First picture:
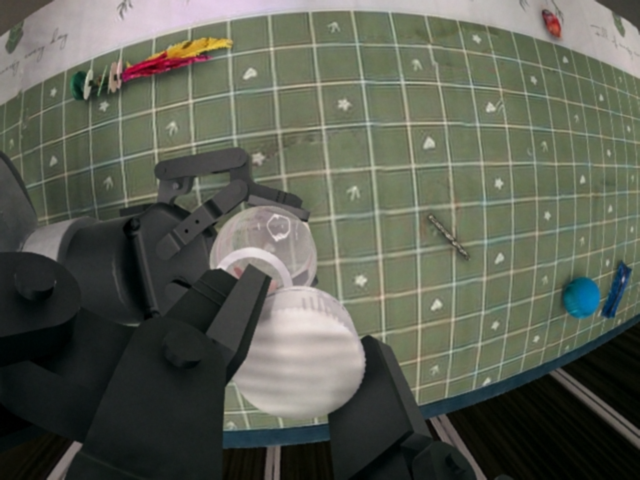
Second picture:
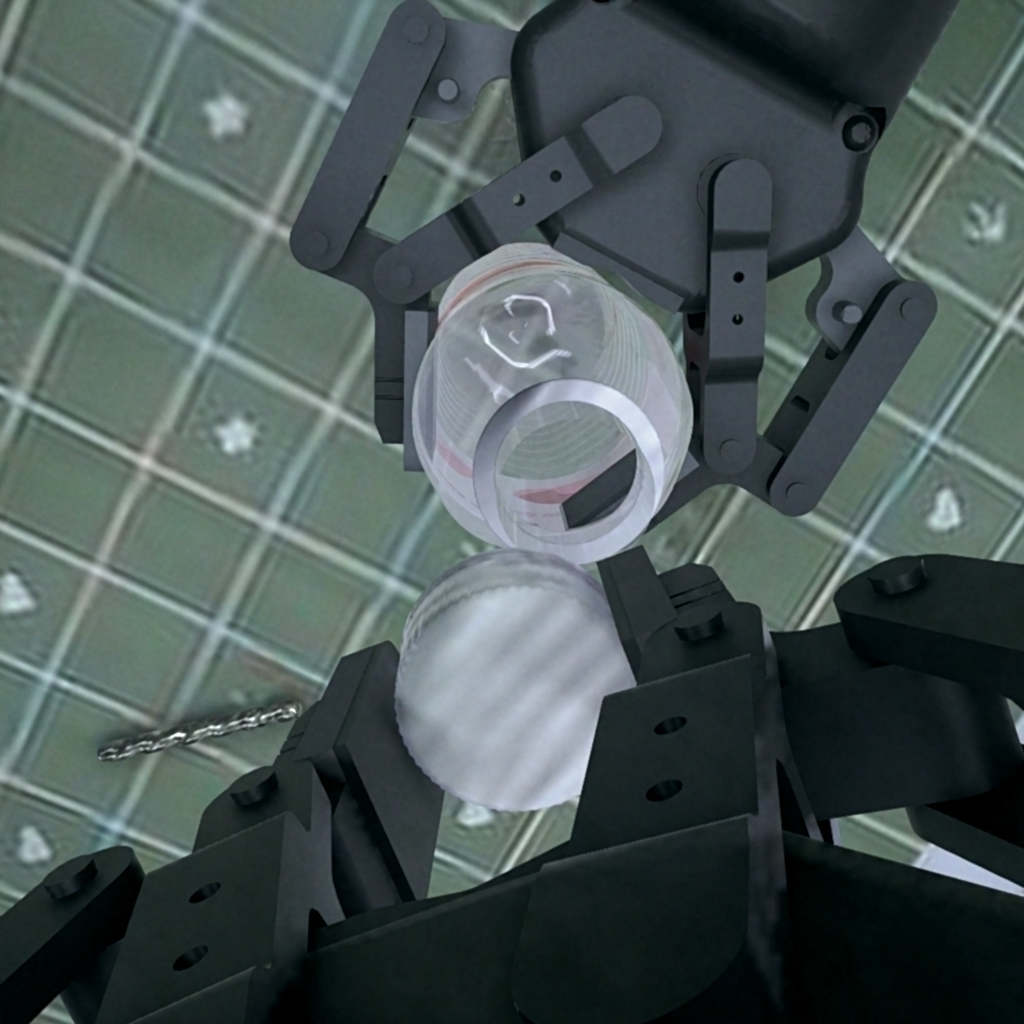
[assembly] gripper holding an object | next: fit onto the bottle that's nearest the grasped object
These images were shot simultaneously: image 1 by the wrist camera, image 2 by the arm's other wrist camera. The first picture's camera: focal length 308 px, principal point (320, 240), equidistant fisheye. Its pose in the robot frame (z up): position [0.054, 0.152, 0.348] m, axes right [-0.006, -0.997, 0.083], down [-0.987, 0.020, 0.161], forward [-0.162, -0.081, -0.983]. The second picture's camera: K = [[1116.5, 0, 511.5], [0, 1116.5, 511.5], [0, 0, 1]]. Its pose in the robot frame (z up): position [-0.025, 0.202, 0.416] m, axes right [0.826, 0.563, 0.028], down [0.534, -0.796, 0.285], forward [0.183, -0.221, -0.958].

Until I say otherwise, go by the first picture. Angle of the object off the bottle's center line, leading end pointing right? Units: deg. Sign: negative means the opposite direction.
0
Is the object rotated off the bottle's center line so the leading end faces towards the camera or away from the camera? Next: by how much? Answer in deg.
0°
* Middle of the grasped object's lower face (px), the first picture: (297, 340)
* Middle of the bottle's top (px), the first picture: (252, 288)
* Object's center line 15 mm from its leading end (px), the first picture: (298, 370)
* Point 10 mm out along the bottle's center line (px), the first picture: (248, 296)
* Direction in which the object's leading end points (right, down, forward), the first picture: [-0.08, -0.16, 0.98]
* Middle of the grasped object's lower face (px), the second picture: (514, 654)
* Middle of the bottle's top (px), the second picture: (568, 474)
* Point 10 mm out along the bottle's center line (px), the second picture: (573, 490)
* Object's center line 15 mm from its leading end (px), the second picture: (518, 702)
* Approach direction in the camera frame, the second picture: [-0.03, -0.29, 0.96]
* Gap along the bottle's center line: 43.6 mm
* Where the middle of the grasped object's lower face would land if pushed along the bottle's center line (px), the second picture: (507, 553)
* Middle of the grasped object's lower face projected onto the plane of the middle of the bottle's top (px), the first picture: (295, 289)
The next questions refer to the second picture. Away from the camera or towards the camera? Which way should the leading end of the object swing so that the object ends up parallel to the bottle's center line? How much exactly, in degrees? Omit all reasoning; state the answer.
0°
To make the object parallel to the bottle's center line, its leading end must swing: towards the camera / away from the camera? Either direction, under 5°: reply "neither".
neither
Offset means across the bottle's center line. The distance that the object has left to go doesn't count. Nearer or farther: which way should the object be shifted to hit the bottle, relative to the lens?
Nearer
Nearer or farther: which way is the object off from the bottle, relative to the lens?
Farther
